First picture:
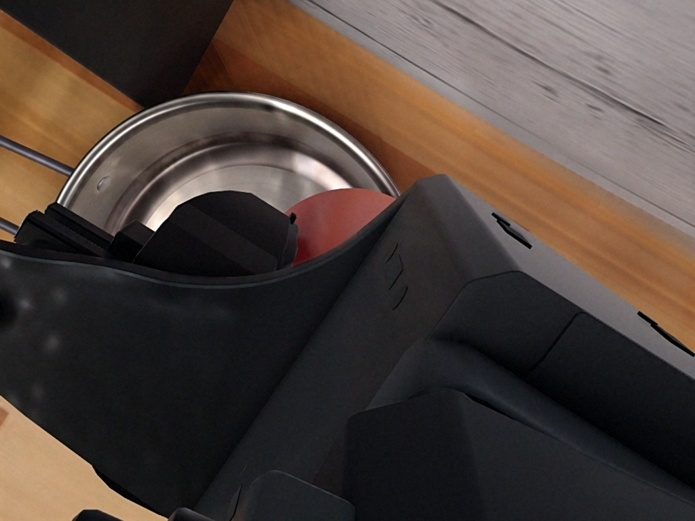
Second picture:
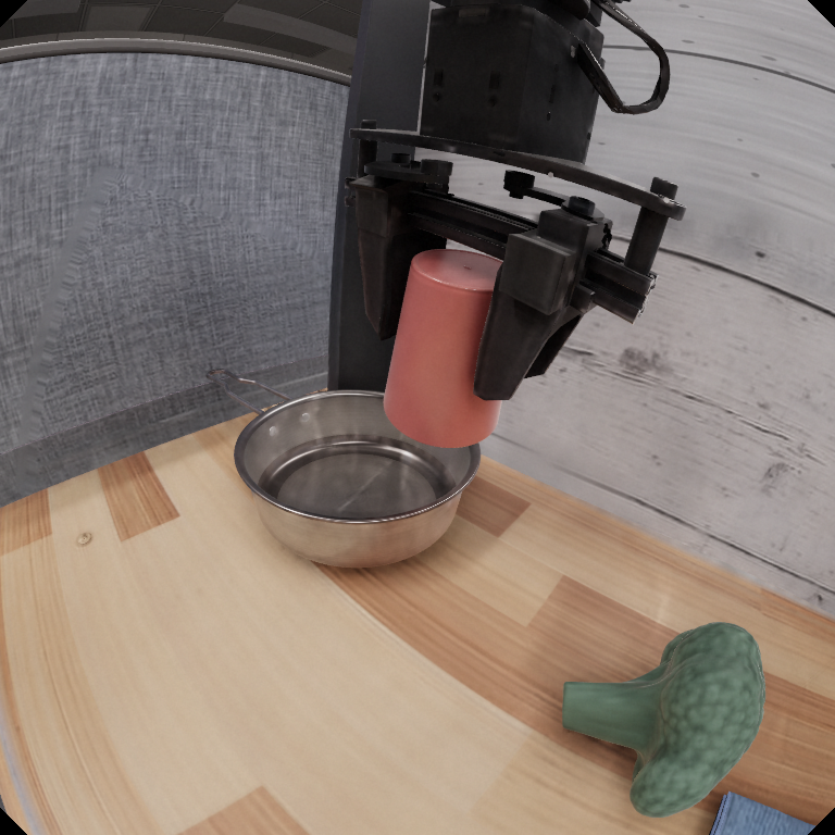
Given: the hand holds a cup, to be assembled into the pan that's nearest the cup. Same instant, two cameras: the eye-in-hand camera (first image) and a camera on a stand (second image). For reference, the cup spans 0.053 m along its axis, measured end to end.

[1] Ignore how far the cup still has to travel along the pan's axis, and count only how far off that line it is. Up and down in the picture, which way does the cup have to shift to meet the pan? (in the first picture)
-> Down
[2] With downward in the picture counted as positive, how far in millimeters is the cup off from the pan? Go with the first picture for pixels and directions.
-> -0.7 mm
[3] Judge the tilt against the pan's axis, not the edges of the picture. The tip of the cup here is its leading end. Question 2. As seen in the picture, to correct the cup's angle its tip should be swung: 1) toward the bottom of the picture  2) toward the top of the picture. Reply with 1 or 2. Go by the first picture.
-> 1
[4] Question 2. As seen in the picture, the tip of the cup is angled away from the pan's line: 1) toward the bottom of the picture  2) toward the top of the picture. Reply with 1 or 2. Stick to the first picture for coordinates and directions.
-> 2
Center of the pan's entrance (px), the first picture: (227, 287)
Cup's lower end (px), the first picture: (350, 284)
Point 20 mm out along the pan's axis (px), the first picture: (206, 288)
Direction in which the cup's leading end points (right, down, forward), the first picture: [0.00, -0.23, 0.97]
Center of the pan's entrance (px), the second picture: (356, 440)
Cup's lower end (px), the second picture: (441, 405)
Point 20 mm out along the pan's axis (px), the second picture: (357, 393)
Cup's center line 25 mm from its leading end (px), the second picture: (452, 347)
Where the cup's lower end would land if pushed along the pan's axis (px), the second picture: (436, 451)
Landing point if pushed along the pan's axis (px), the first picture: (355, 284)
